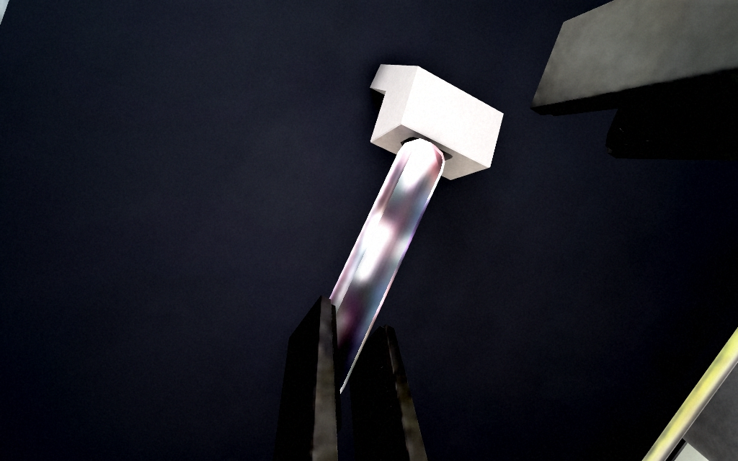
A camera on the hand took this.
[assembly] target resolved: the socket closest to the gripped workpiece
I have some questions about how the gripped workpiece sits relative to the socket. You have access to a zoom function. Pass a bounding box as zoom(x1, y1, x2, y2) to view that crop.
zoom(310, 100, 570, 360)
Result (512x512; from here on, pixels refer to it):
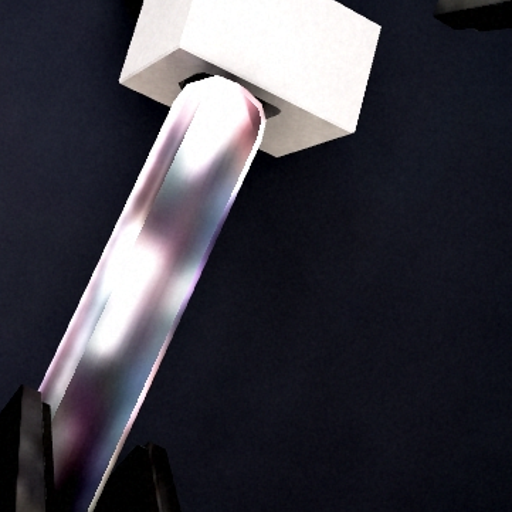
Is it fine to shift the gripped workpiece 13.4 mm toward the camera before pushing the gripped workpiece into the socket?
Not yet. That move goes the wrong way. Tilt the gripped workpiece's rear end 9 degrees right and 4 degrees toward the camera, pivoting on its leading end. Shift the gripped workpiece 13.4 mm away from the camera. Then slide it straight in.
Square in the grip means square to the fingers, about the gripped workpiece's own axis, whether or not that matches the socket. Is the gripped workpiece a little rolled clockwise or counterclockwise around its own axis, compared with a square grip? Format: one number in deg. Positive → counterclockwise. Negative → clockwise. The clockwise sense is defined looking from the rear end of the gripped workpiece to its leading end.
0
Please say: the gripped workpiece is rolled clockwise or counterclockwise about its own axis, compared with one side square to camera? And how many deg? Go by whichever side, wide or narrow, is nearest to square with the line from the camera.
23 degrees clockwise
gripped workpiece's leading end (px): [233, 87]
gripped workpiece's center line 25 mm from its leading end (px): [182, 198]
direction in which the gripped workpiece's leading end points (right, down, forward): [0.42, -0.90, 0.14]
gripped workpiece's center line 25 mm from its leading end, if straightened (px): [200, 202]
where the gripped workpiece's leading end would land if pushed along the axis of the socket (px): [237, 73]
